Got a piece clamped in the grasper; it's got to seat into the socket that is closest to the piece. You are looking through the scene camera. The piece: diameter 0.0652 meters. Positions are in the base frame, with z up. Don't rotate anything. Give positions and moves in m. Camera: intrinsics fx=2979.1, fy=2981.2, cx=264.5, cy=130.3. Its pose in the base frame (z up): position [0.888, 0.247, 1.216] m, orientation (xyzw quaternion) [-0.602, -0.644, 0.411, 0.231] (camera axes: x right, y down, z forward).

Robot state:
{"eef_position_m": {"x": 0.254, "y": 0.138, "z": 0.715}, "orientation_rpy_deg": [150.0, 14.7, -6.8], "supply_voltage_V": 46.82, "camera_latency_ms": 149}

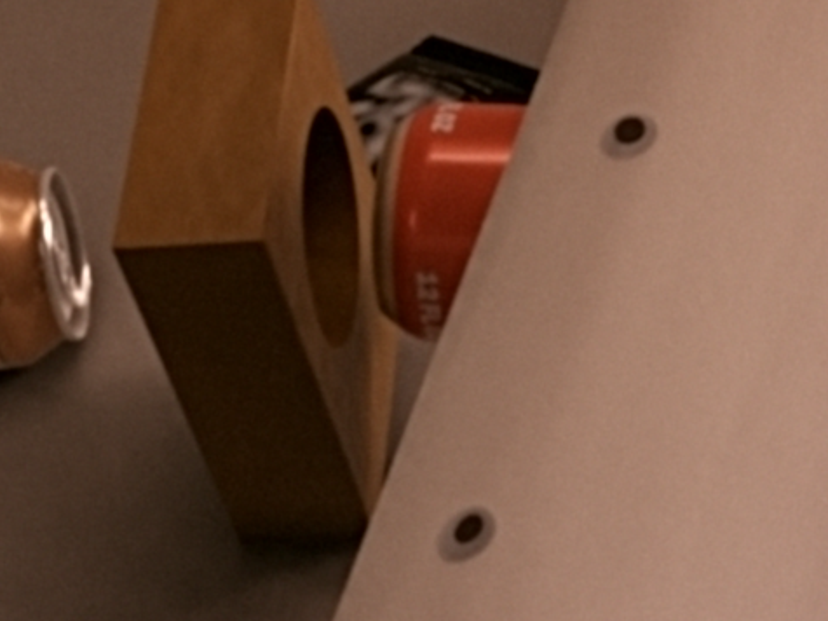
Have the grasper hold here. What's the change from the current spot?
{"x": 0.000, "y": 0.000, "z": 0.000}
